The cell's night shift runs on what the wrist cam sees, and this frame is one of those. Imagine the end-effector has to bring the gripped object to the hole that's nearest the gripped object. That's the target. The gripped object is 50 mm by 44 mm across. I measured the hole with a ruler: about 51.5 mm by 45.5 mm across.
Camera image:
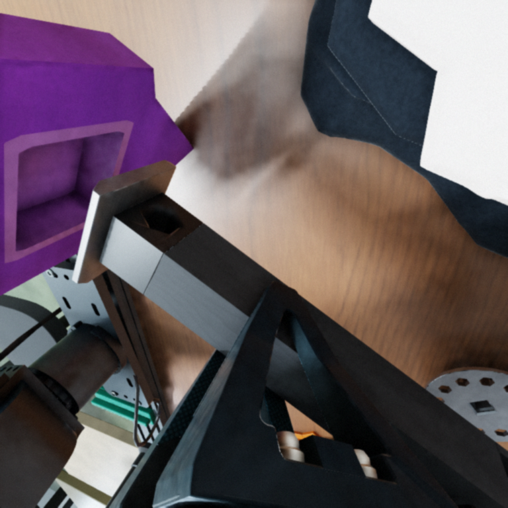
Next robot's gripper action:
Turn the gripped object 2° counterclockwise, as seen from its tail end. Shift the gripped object 4.0 mm down in the image. Then guide it straight in.
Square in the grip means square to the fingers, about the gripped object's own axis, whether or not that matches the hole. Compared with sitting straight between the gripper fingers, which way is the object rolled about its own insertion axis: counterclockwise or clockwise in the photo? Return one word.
clockwise
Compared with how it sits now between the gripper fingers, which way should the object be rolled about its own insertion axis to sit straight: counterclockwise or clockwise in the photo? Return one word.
counterclockwise
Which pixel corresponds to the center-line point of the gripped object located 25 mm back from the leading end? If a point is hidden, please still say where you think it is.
(167, 252)
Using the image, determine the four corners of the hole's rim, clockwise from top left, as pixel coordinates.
(18, 149), (125, 129), (101, 214), (15, 253)
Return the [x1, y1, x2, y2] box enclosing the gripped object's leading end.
[68, 157, 169, 279]
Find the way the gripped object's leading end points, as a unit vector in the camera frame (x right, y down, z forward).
[-0.80, -0.60, -0.01]
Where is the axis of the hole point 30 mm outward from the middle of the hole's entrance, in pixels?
(127, 234)
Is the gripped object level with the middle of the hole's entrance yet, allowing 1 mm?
no
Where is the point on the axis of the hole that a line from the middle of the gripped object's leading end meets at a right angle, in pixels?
(113, 223)
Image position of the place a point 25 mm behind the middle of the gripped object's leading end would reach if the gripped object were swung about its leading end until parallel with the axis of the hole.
(166, 253)
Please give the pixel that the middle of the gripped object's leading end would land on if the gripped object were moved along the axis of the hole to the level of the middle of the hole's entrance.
(78, 183)
